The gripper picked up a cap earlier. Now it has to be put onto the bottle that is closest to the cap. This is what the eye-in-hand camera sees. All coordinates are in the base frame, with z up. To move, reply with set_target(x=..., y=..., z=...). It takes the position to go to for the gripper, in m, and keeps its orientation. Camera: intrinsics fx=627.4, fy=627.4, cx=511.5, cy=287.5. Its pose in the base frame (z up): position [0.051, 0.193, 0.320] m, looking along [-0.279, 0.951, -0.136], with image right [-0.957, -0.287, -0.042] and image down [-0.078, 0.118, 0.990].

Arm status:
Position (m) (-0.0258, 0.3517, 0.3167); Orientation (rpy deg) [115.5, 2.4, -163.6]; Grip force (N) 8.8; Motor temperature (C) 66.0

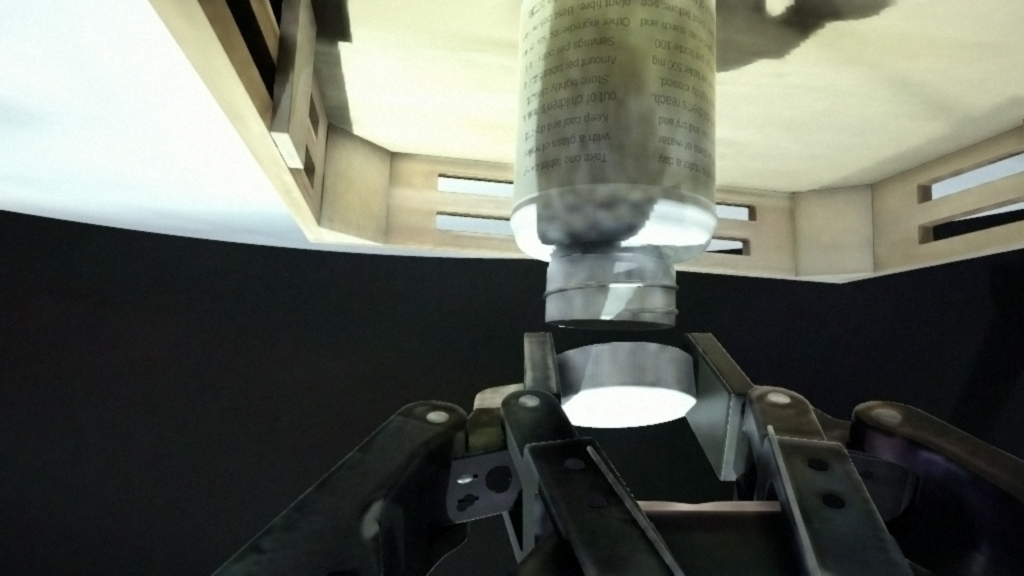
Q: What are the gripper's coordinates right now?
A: (-0.0258, 0.3517, 0.3167)
